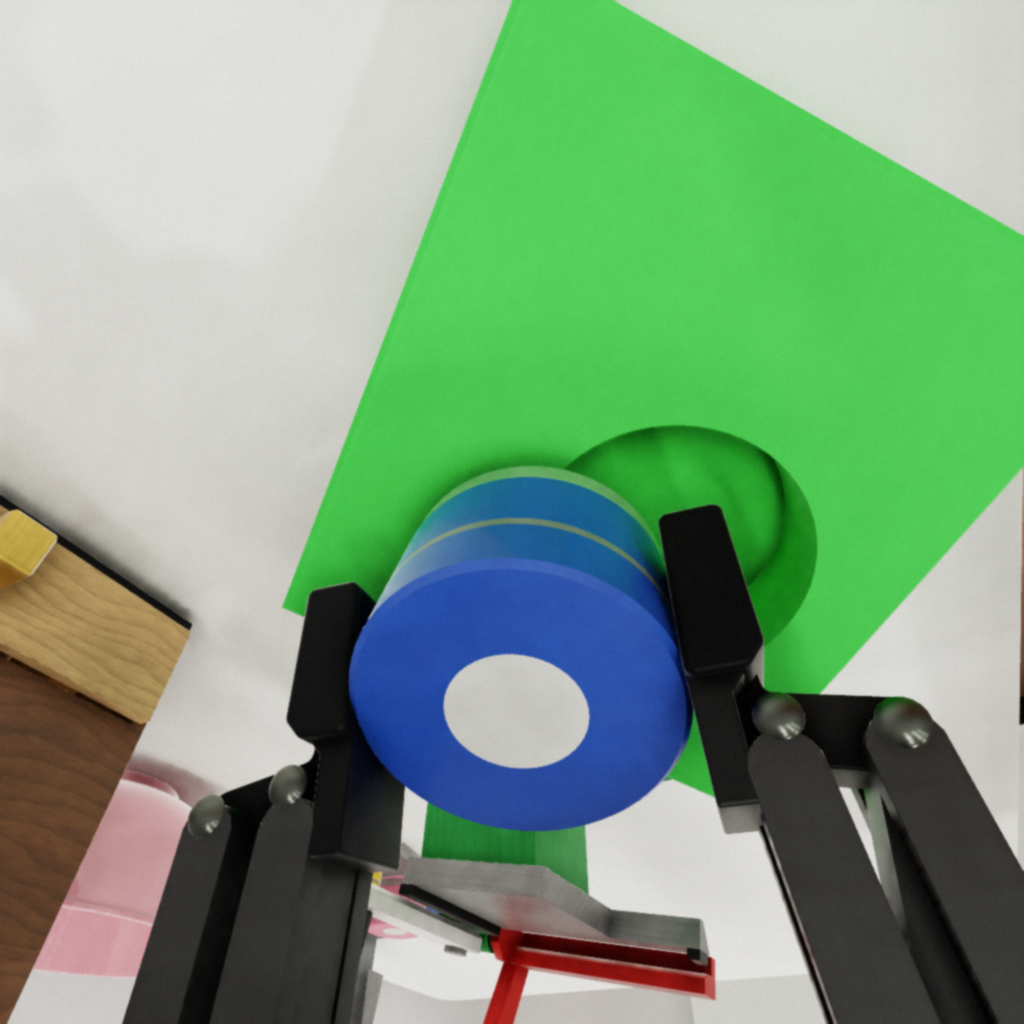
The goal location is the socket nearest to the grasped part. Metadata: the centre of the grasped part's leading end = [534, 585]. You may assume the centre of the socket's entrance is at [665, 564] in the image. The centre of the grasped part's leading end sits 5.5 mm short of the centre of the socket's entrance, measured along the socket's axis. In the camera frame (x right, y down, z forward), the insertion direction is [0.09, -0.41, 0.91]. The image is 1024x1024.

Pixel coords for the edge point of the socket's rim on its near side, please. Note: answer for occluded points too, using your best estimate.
[662, 425]

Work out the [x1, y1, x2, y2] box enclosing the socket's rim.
[523, 426, 817, 680]

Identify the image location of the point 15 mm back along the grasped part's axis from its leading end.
[525, 647]

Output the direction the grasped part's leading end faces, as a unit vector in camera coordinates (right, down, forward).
[0.11, -0.42, 0.90]

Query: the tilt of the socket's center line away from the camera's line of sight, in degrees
30

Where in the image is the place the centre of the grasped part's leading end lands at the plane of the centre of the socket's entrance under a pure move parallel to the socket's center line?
[537, 566]

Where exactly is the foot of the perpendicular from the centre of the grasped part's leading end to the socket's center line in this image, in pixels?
[670, 583]

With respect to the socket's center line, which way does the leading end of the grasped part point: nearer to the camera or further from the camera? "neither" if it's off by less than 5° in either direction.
neither

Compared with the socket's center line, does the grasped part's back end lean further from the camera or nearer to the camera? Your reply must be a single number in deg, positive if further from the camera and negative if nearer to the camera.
1

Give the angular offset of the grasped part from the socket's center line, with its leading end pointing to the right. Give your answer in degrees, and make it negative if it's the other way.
1

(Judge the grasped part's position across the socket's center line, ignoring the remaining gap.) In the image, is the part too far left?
Yes

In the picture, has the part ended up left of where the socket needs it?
Yes

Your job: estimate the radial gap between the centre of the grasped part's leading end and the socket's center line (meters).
0.0195
